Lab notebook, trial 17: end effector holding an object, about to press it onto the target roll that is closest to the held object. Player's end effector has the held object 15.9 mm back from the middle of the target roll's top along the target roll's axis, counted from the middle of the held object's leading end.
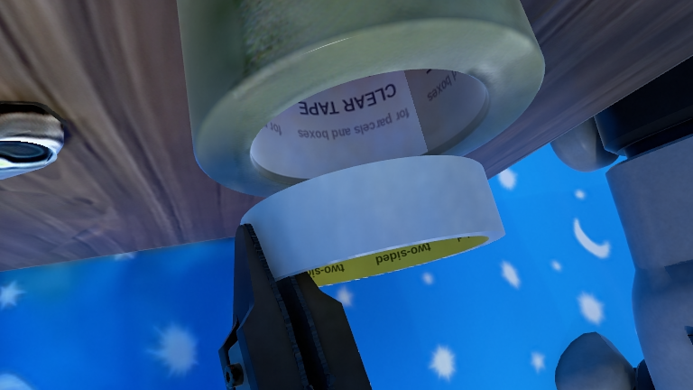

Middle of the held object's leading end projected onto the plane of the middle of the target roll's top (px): [354, 169]
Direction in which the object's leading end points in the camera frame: [-0.21, -0.94, 0.28]
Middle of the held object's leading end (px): [362, 206]
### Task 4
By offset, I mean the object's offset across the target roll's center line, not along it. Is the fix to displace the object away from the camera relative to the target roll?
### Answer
No
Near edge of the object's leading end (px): [348, 167]
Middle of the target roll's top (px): [370, 143]
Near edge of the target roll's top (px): [352, 37]
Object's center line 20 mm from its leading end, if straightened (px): [374, 256]
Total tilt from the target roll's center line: 0 deg
